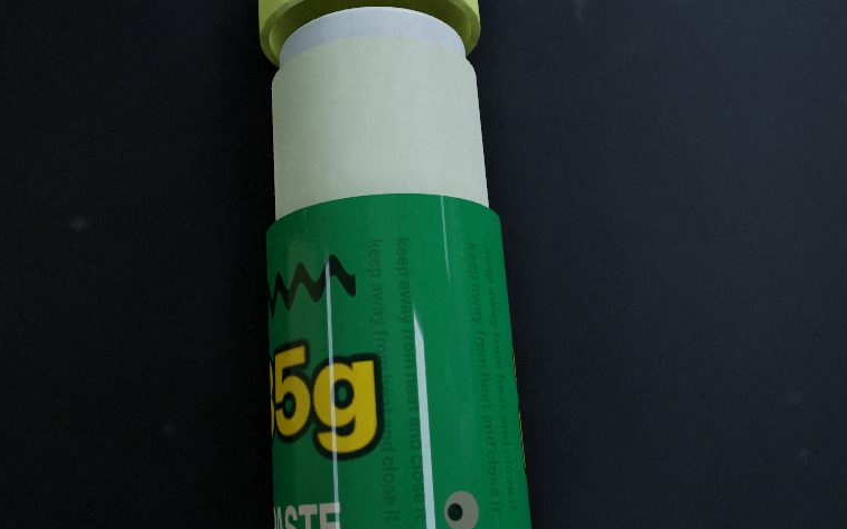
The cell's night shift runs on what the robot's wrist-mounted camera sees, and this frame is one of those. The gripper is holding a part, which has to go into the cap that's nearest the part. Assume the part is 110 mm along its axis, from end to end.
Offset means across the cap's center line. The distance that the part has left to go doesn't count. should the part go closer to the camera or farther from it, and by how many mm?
farther from the camera, 2.0 mm
